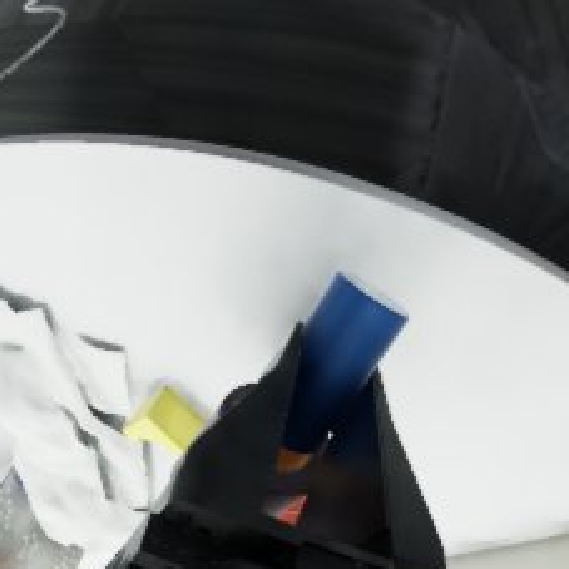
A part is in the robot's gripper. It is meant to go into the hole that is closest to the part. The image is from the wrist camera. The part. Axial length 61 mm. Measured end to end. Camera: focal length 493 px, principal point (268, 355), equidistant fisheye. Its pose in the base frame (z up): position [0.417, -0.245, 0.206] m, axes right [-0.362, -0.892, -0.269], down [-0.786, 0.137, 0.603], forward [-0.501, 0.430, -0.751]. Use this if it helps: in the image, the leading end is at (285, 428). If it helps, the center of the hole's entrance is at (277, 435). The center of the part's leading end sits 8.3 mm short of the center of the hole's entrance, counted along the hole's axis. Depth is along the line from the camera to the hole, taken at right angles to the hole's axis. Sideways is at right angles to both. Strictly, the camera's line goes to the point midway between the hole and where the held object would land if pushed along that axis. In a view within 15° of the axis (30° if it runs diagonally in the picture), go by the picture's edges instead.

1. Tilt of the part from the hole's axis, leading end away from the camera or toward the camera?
toward
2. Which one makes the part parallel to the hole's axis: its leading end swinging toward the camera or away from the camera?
away
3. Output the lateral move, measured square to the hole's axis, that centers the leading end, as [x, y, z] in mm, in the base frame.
[-0.6, -0.4, -2.5]
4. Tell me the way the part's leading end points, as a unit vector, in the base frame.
[-0.63, 0.70, 0.35]
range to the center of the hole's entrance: 19.4 cm
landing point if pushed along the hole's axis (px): (274, 439)
